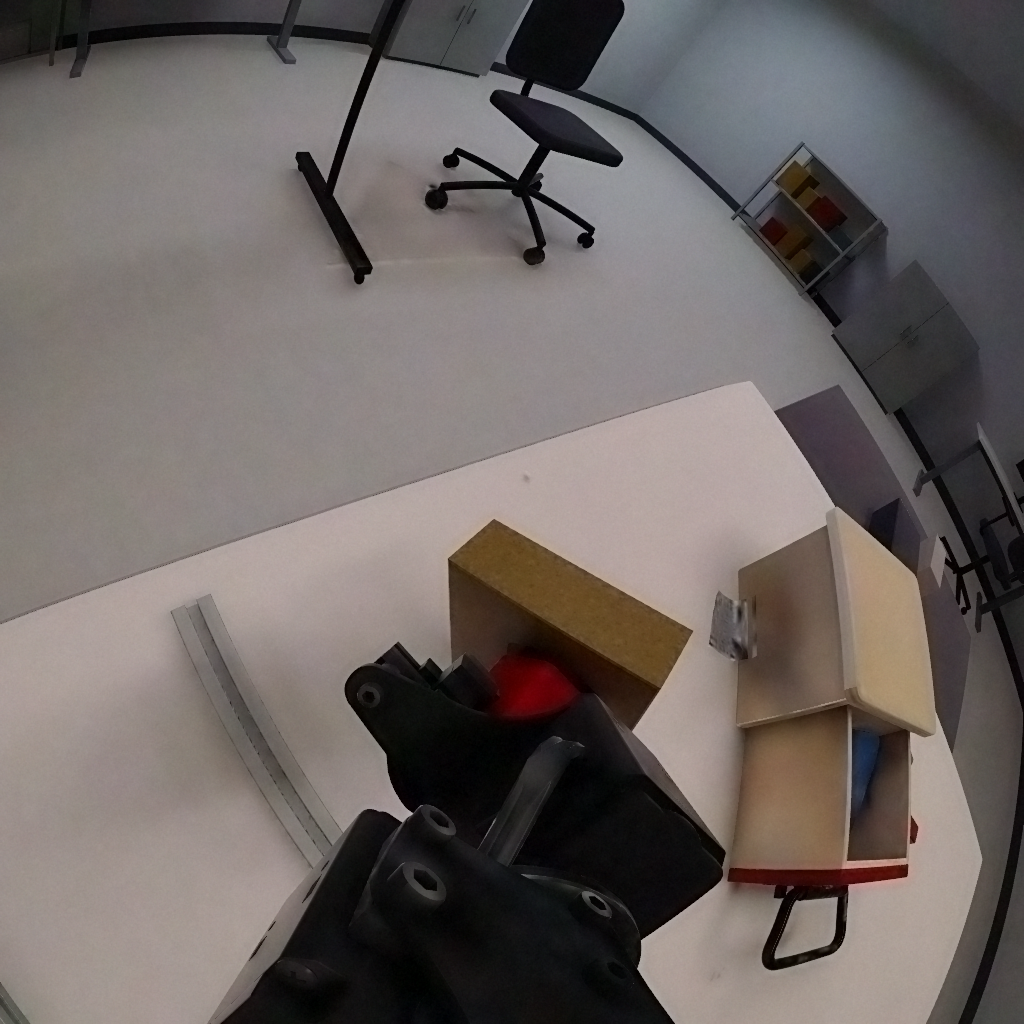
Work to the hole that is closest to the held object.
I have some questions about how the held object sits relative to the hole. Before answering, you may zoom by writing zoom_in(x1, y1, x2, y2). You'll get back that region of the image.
zoom_in(480, 560, 670, 750)
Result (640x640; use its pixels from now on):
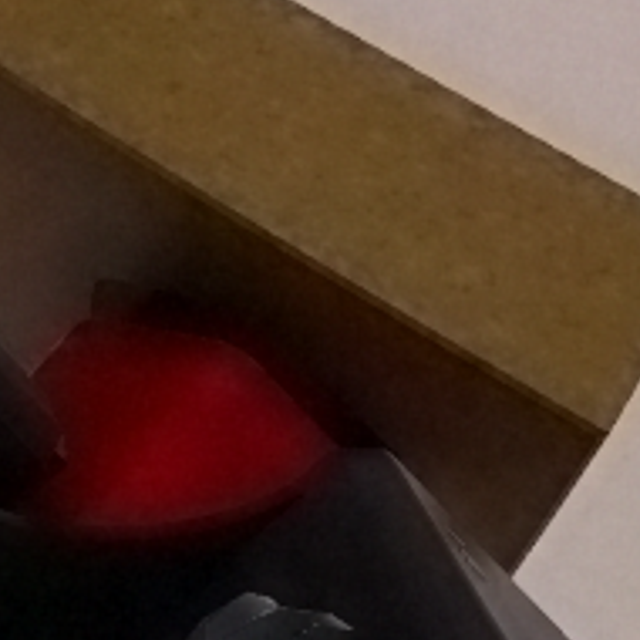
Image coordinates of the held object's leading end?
[213, 449]
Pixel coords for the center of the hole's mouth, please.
[233, 423]
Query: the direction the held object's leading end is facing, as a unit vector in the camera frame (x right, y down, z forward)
[0.56, -0.47, 0.68]
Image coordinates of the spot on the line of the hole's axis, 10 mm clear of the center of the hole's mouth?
[183, 485]
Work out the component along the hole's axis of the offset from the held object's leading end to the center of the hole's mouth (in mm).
5.7
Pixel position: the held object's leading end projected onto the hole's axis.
[205, 458]
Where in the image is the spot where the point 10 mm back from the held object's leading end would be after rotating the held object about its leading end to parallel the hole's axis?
[161, 513]
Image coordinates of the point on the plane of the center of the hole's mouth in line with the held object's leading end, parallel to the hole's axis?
[241, 413]
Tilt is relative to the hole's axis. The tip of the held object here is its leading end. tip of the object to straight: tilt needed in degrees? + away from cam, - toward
-5°
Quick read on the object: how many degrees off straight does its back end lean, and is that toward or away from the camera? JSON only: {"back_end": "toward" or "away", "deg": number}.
{"back_end": "toward", "deg": 5}
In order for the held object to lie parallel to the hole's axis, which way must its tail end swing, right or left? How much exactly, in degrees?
1° left
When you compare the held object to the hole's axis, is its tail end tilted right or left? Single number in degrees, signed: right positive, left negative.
1
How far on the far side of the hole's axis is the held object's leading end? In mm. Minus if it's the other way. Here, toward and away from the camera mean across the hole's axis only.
-3.1
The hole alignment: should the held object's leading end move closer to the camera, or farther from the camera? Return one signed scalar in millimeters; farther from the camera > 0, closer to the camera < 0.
3.1
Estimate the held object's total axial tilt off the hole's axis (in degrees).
5
